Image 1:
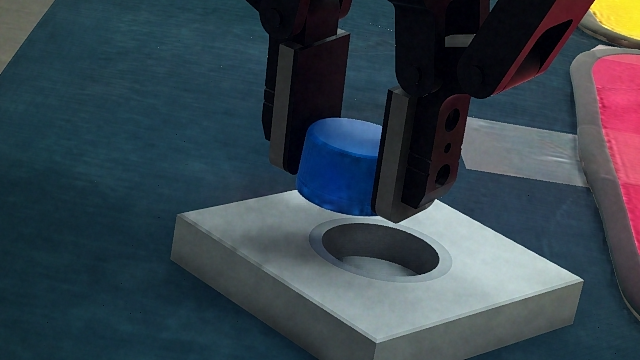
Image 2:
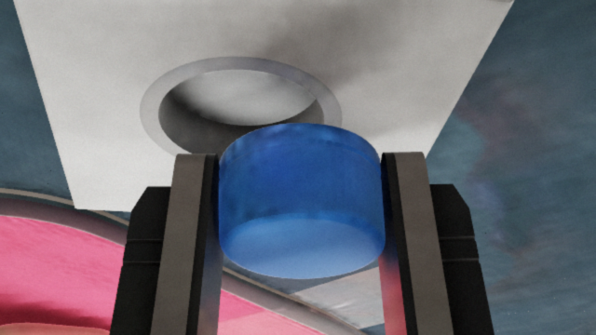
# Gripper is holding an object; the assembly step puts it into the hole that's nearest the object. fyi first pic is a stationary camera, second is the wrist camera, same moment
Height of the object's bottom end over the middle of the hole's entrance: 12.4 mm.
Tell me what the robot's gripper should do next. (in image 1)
Shift the object 11.4 mm right and 3.4 mm toward the camera. Then slide it straight in.
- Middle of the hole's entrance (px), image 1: [380, 248]
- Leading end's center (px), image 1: [348, 195]
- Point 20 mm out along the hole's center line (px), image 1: [394, 182]
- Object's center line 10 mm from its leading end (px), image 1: [355, 161]
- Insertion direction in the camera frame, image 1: [-0.17, 0.91, 0.37]
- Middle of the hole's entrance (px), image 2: [242, 122]
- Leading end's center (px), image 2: [300, 165]
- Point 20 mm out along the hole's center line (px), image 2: [238, 211]
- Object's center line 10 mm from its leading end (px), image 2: [300, 214]
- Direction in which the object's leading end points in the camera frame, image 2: [-0.01, -0.86, 0.51]
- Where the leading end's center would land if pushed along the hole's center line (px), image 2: [299, 111]
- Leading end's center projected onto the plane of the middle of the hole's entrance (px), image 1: [340, 235]
